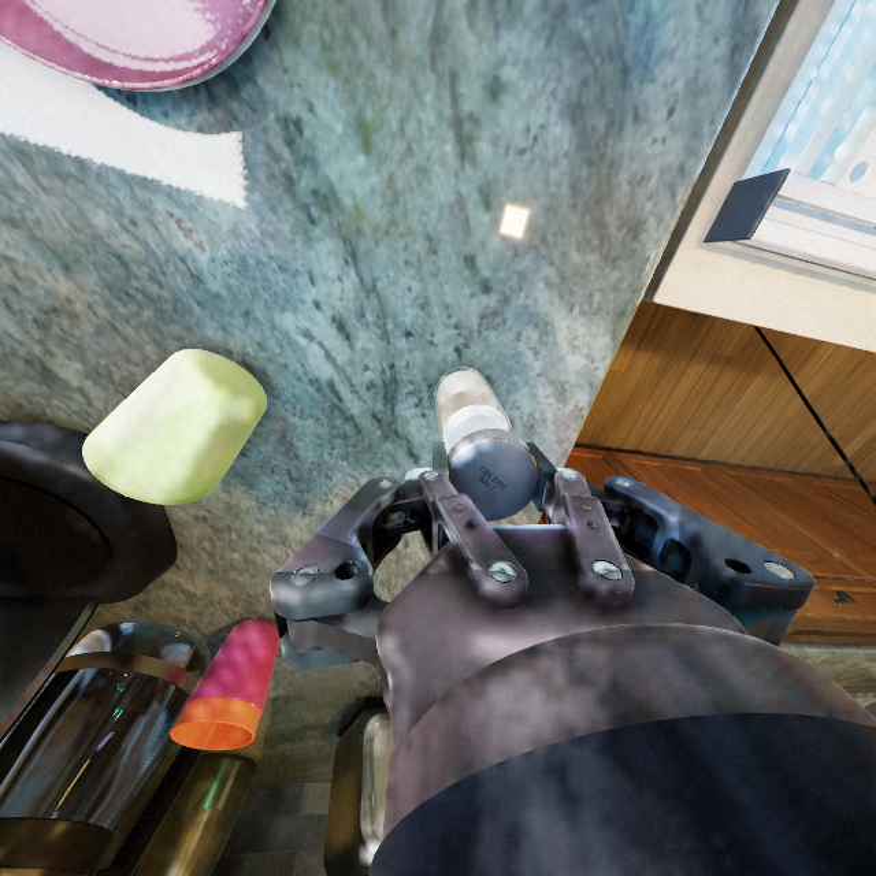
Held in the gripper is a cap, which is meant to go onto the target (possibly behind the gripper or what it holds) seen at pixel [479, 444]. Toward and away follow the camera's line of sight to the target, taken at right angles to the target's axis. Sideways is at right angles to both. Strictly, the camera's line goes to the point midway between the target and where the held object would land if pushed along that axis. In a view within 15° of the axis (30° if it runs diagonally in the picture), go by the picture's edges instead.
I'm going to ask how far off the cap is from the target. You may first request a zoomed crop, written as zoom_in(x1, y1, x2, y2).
zoom_in(390, 370, 570, 550)
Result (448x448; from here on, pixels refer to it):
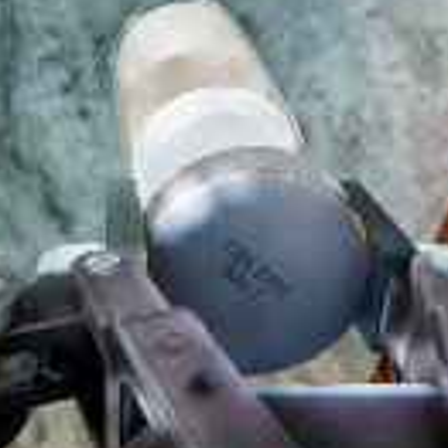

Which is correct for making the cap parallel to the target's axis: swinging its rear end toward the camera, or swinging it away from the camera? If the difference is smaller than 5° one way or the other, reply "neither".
away

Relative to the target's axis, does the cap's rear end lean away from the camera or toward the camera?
toward
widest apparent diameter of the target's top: 173 px
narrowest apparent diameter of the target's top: 142 px
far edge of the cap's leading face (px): (275, 334)
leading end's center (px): (243, 246)
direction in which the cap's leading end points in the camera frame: [-0.01, -0.35, 0.94]
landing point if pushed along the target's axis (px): (222, 187)
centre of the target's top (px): (222, 186)
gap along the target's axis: 23.5 mm
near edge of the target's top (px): (197, 113)
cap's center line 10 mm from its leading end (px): (252, 268)
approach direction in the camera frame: [-0.06, -0.50, 0.86]
